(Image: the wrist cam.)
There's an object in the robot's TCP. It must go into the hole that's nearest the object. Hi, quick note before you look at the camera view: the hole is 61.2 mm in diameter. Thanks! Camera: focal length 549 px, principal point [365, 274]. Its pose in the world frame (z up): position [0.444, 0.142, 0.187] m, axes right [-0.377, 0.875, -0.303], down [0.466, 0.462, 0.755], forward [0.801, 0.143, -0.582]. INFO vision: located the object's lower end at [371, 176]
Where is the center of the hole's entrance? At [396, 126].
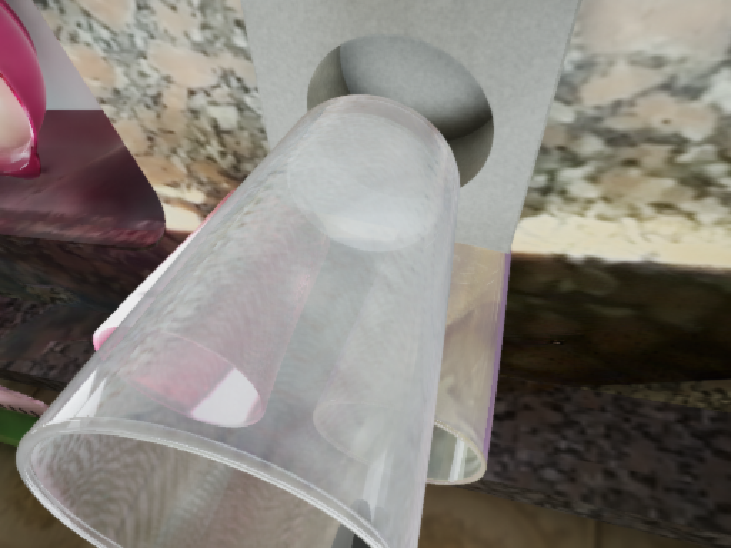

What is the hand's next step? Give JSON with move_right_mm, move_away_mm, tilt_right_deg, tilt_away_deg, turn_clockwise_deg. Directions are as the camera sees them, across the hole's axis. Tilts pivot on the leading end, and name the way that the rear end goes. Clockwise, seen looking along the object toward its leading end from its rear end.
{"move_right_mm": 0.8, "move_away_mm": -6.8, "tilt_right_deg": 0, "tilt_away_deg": 10, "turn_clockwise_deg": 0}

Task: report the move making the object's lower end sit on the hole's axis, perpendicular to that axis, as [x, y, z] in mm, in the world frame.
[-6.8, 0.1, 0.0]

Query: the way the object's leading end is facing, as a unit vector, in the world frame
[0.17, 0.01, -0.98]

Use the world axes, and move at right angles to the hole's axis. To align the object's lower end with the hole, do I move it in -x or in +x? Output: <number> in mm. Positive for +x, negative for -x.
-6.8

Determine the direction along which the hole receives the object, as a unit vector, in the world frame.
[0.00, 0.00, -1.00]
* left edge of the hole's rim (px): [308, 85]
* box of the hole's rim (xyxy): [307, 34, 493, 198]
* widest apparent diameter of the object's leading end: 177 px
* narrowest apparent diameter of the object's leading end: 147 px
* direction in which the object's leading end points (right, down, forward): [0.24, -0.66, 0.71]
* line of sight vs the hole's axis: 39°
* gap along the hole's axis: 18.2 mm
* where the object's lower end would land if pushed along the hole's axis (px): [387, 140]
